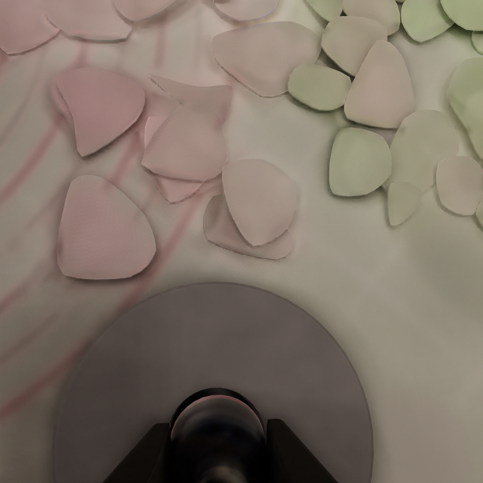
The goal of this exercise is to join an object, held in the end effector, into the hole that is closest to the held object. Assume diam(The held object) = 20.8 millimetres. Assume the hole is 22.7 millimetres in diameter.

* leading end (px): (217, 442)
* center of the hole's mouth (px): (216, 439)
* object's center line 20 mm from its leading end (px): (220, 475)
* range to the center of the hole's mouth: 12.8 cm
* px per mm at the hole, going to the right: 4.4
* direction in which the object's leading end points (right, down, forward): [-0.07, 0.08, 0.99]
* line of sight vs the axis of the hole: 5.2 deg

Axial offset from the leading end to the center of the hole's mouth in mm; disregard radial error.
Can't tell exactly when looking along the axis: about 0 to 12 mm. A side view would help.
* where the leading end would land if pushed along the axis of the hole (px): (217, 440)

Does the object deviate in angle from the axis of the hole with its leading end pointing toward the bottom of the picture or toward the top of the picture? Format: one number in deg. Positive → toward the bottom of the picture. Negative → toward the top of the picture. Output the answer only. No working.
-11.1
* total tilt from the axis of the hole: 11.1 deg
